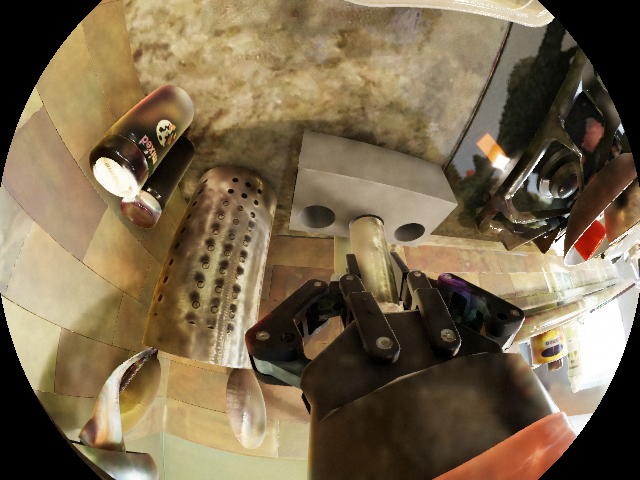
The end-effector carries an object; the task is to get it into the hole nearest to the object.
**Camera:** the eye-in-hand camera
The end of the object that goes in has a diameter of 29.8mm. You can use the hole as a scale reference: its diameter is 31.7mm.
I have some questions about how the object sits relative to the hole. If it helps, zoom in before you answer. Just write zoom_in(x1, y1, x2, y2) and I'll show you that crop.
zoom_in(300, 180, 450, 330)
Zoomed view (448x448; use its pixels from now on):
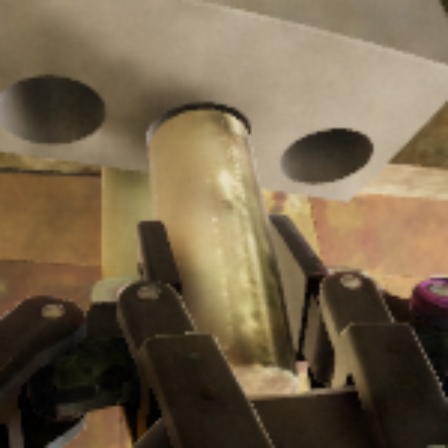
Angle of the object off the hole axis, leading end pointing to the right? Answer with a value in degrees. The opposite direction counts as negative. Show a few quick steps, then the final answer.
Leading end at [199, 147]
50 mm back along its center line: [221, 290]
If it were straight, that would be at [213, 308]
The difference has a component of 9.0 px to the right
At about 4.02 px/mm, that's 9.0 / 4.02 = 2.2 mm
Its back end leans asin(2.2 / 50) = 3° that way, so its leading end points to the left
=> -3
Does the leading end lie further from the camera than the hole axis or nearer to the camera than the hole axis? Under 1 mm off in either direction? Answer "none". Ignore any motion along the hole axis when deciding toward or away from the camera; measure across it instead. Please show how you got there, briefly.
Leading end at [199, 147], hole at [199, 135]
Gap along the axis ≈ 7.0 mm
Pushed straight in, it lands at [197, 127]
Its miss has a component of 8.2 px nearer to the camera
Scale that way ≈ 1.99 px/mm
Offset = 8.2 / 1.99 = 4.1 mm
=> Nearer
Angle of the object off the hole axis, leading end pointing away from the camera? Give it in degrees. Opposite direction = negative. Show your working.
Leading end at [199, 147]
50 mm back along its center line: [221, 290]
If it were straight, that would be at [213, 308]
The difference has a component of 13.6 px nearer to the camera
At about 1.51 px/mm, that's 13.6 / 1.51 = 9.0 mm
Its back end leans asin(9.0 / 50) = 10° that way, so its leading end points further from the camera
=> +10
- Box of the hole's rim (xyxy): [147, 102, 251, 165]
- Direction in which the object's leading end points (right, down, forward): [0.03, -0.72, 0.69]
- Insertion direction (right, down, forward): [0.03, -0.84, 0.54]
